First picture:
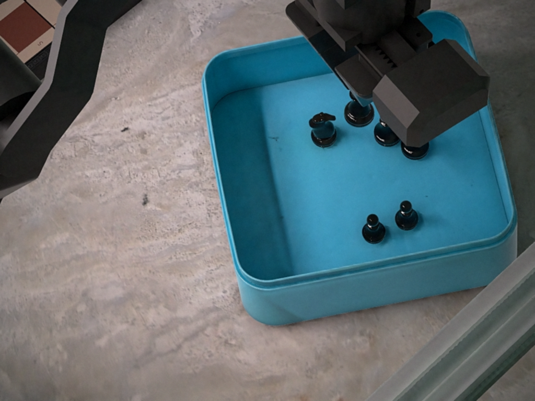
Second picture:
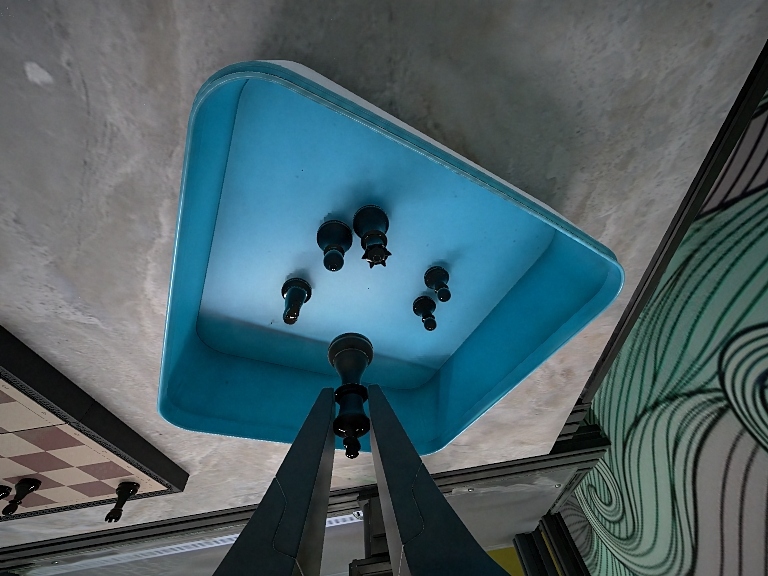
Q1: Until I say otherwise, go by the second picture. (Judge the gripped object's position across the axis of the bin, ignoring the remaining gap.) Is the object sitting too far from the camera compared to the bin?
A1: No

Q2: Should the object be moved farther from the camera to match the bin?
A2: Yes

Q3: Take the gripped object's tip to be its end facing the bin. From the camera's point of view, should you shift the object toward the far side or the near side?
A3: The far side

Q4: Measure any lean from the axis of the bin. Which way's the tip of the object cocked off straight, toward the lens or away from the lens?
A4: Away

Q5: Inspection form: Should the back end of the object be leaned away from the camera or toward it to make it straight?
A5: The back end should be leaned 5° away from the camera.

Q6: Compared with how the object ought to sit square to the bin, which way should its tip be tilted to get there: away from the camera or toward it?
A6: Toward it

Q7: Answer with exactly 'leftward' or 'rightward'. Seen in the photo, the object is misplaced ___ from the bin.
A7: leftward

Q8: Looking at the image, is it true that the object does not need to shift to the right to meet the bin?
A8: No
